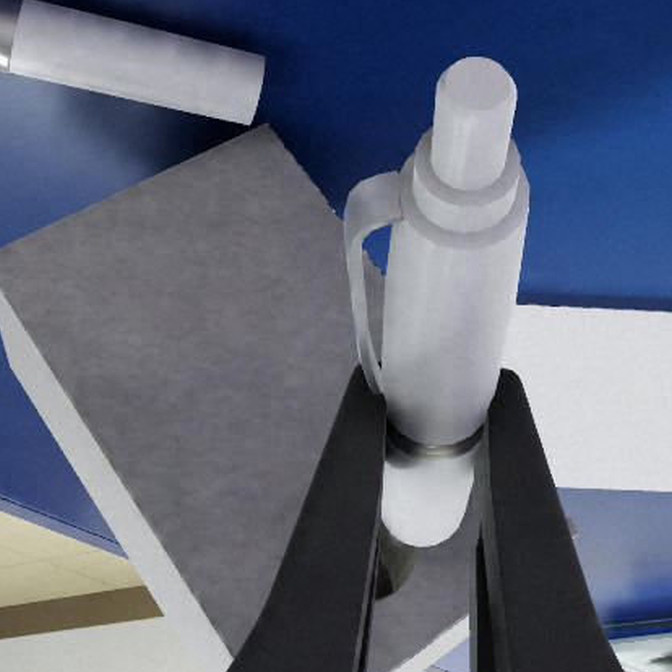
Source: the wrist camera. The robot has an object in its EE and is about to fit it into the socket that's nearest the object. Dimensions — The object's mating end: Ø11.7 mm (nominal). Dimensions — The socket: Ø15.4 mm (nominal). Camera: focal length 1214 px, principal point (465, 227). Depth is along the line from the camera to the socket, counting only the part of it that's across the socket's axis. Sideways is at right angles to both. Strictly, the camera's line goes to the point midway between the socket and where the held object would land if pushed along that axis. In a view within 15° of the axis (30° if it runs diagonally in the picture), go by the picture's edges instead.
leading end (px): (422, 503)
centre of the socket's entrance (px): (365, 547)
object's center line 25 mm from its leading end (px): (428, 443)
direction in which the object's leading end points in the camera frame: [-0.06, 0.47, 0.88]
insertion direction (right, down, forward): [-0.20, 0.51, 0.84]
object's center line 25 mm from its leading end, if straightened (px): (458, 434)
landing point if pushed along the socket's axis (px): (398, 548)

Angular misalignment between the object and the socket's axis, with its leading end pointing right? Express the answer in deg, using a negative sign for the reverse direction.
6.1

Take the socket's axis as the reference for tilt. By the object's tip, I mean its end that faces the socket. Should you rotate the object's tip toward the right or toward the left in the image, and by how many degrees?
Toward the left, 6.1°

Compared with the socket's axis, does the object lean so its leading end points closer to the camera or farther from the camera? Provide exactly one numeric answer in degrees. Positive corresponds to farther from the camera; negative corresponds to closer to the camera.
5.9

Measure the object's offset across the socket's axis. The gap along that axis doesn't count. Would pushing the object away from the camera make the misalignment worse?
Yes
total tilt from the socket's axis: 8.4 degrees
